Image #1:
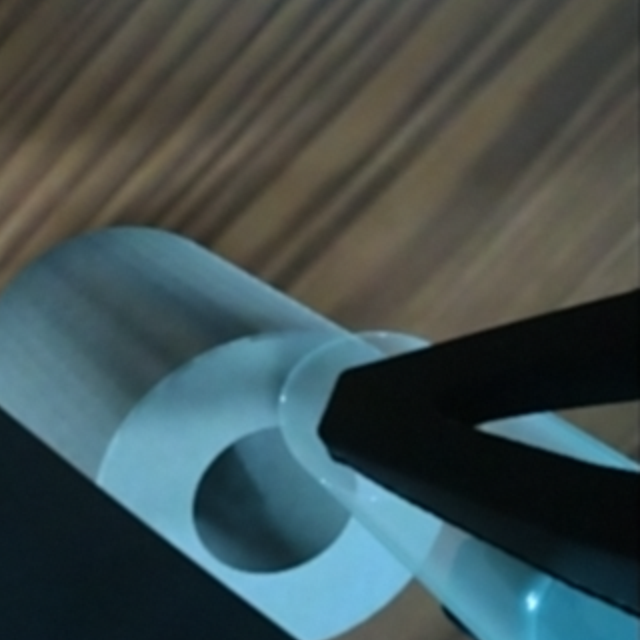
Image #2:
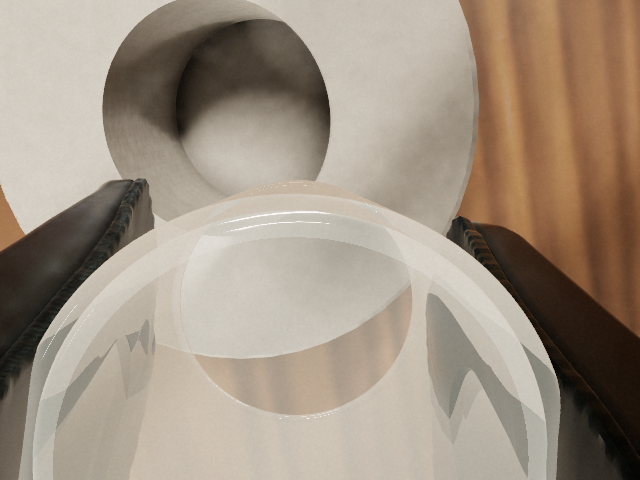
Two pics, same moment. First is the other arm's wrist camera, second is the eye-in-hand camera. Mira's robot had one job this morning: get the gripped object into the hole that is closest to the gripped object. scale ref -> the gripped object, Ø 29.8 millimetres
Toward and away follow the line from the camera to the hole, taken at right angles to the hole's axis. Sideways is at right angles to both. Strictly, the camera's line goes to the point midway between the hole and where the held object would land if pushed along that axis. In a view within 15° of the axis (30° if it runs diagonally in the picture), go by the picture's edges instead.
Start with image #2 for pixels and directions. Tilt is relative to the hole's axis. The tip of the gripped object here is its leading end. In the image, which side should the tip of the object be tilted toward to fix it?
Right
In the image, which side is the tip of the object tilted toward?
Left
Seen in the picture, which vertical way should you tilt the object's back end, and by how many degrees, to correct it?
Down, 7°
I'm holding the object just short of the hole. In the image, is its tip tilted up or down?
Down
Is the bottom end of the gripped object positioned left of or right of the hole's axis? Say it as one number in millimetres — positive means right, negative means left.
13
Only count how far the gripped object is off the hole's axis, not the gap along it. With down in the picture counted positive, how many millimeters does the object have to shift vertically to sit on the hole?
-21 mm
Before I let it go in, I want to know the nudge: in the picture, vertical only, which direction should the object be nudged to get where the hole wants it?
Up
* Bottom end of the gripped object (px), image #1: [380, 416]
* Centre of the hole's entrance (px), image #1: [274, 501]
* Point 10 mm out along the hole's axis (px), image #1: [327, 548]
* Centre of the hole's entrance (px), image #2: [213, 121]
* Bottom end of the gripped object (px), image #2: [297, 303]
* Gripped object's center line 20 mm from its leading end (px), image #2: [296, 354]
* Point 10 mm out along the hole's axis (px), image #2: [184, 124]
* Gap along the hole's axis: 9 mm
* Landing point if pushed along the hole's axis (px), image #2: [309, 282]
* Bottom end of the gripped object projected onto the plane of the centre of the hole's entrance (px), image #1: [330, 383]
